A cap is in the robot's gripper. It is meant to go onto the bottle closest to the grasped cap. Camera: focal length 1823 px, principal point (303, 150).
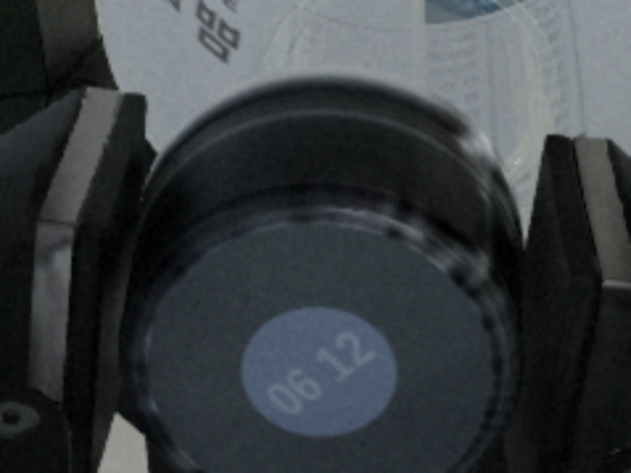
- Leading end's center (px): (329, 236)
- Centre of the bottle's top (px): (408, 214)
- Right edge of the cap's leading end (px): (522, 243)
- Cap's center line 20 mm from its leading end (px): (320, 373)
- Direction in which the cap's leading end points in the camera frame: [0.05, -0.46, 0.89]
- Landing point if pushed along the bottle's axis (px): (332, 205)
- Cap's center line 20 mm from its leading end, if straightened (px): (319, 397)

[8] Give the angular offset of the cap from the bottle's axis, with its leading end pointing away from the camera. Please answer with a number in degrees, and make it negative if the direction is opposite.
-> 6

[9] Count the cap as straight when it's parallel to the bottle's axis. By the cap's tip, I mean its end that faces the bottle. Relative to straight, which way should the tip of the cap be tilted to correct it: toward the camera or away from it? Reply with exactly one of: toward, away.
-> toward

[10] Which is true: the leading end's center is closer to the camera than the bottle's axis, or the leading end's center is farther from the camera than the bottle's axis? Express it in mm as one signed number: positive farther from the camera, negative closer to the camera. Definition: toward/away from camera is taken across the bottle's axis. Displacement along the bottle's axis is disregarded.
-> -0.6

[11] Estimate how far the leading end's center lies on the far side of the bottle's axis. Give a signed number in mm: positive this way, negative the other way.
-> -0.6
